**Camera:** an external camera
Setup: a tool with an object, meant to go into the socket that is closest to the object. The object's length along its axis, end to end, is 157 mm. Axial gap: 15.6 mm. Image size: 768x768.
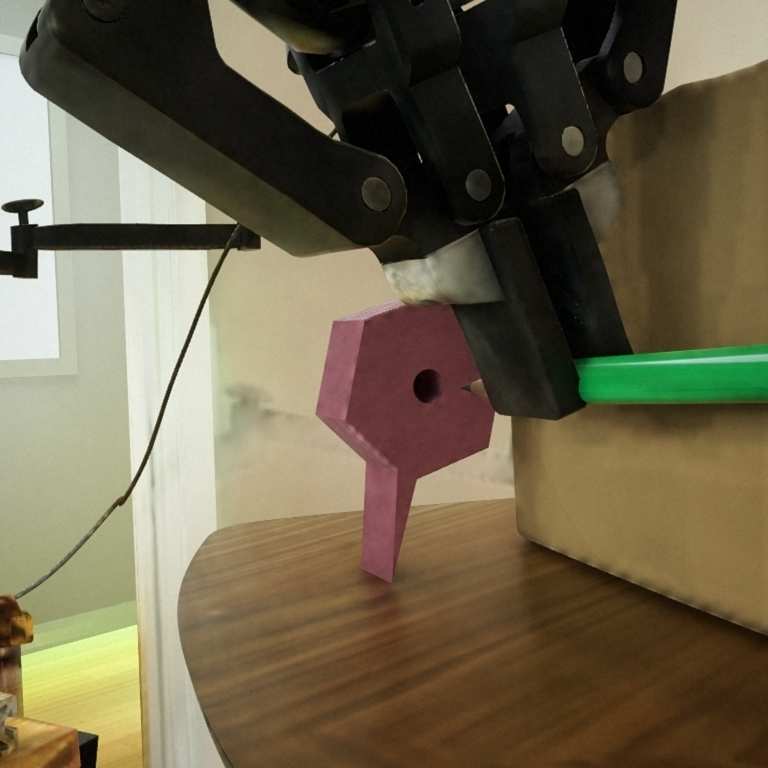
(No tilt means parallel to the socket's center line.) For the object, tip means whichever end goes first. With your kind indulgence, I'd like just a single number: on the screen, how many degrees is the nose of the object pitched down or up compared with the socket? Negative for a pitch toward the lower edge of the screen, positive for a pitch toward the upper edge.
-4°

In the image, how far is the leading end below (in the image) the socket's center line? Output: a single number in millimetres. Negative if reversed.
0

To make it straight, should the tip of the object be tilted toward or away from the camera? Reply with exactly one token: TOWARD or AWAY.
TOWARD

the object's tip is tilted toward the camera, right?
no

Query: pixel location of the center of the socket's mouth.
[428, 386]

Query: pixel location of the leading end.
[461, 388]

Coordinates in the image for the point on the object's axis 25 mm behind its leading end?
[523, 385]

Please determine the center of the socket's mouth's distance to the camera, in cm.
24.0 cm

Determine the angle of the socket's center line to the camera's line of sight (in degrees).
30

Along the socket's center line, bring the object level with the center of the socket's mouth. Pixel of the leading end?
[427, 384]

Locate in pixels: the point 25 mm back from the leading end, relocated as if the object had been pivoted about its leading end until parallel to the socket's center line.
[525, 394]

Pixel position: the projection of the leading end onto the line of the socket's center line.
[462, 389]
